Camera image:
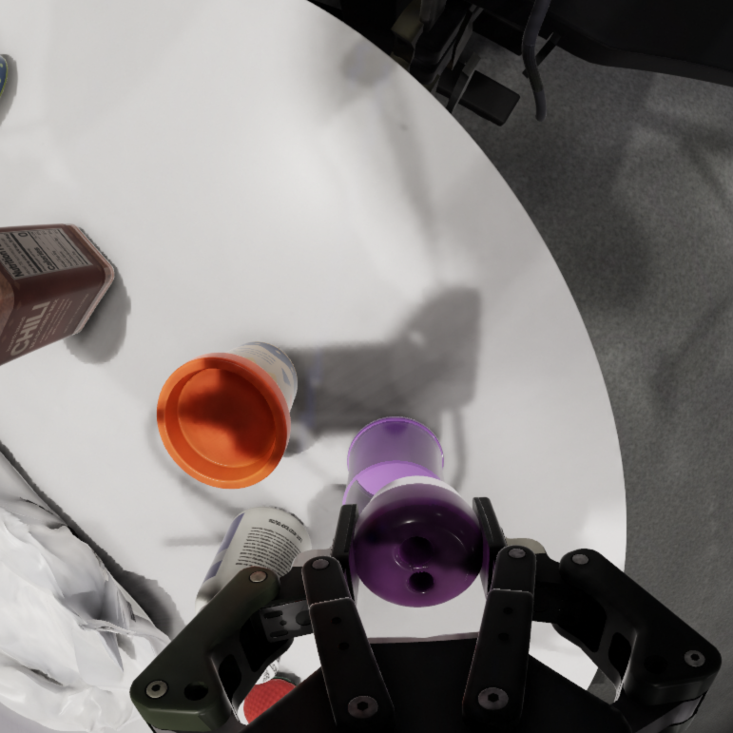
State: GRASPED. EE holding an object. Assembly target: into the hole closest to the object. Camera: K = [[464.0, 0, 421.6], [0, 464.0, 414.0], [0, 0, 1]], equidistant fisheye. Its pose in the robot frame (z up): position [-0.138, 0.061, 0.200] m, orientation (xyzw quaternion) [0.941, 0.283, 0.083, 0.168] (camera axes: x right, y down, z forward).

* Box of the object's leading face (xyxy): [364, 475, 468, 564]
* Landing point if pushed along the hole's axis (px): (415,508)
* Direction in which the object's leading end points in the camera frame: [-0.04, -0.30, 0.95]
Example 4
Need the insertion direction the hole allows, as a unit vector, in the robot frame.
[0.00, 0.00, -1.00]
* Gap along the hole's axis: 10.1 mm
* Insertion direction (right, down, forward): [-0.06, -0.36, 0.93]
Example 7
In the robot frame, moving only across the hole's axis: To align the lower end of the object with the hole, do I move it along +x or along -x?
-x
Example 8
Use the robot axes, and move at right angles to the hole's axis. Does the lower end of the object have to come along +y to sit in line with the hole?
No
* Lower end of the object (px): (416,522)
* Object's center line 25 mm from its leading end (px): (418,560)
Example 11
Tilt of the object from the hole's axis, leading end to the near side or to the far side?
Far side
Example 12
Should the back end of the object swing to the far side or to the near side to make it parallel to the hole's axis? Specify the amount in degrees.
Far side, 3.7°
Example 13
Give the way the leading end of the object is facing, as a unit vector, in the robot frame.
[0.05, -0.04, -1.00]
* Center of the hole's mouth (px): (396,508)
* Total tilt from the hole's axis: 3.8°
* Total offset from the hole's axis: 7.7 mm
